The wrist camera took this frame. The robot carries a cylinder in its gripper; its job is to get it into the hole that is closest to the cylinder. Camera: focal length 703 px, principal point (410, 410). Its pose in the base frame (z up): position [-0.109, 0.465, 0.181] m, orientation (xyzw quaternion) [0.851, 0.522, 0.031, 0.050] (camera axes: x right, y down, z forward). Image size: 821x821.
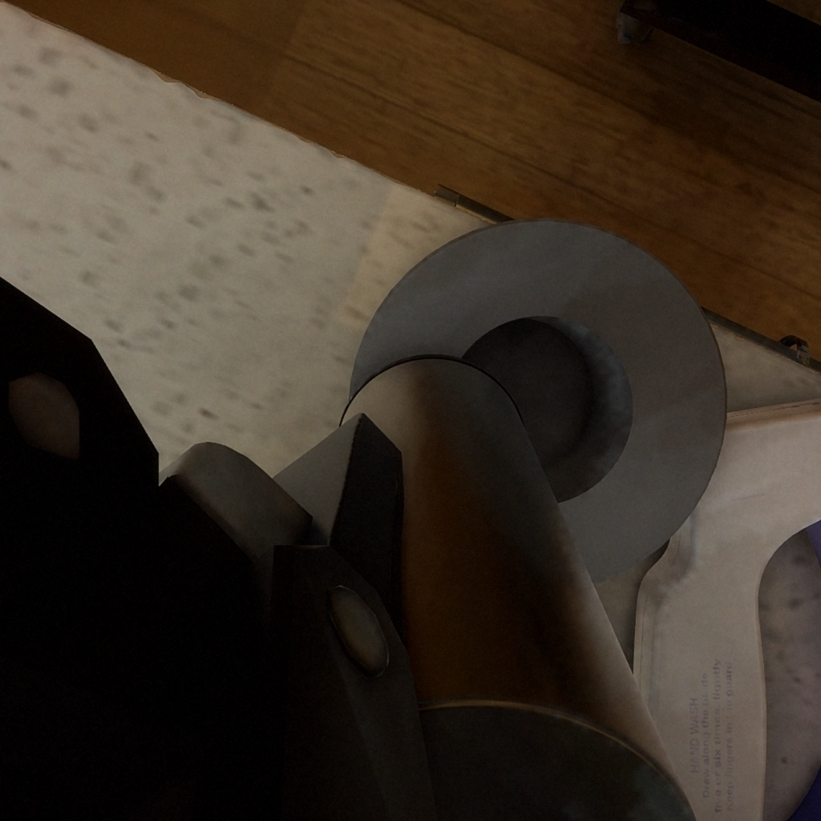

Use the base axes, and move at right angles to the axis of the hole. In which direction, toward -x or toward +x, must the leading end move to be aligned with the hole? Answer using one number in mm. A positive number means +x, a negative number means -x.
5.7
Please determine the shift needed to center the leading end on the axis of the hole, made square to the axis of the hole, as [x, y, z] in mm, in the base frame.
[5.7, 20.7, 0.0]
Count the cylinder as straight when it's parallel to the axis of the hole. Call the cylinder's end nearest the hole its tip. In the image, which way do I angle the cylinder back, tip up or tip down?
Tip down
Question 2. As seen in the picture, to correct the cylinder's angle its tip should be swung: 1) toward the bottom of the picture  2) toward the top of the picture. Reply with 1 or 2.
1
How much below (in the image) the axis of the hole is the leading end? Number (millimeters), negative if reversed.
4.2
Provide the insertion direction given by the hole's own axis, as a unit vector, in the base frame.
[0.00, 0.00, -1.00]
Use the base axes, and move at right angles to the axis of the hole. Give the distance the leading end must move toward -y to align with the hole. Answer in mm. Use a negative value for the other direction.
-20.7
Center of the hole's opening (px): (538, 412)
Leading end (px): (430, 445)
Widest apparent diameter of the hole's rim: 192 px
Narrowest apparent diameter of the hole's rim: 186 px
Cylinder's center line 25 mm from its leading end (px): (436, 511)
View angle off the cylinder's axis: 21.8°
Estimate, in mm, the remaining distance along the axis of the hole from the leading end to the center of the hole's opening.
Unclear when looking along the axis: roughly 5 to 20 mm. A look from the side would settle it.
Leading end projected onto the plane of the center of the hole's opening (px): (428, 434)
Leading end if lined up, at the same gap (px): (552, 421)
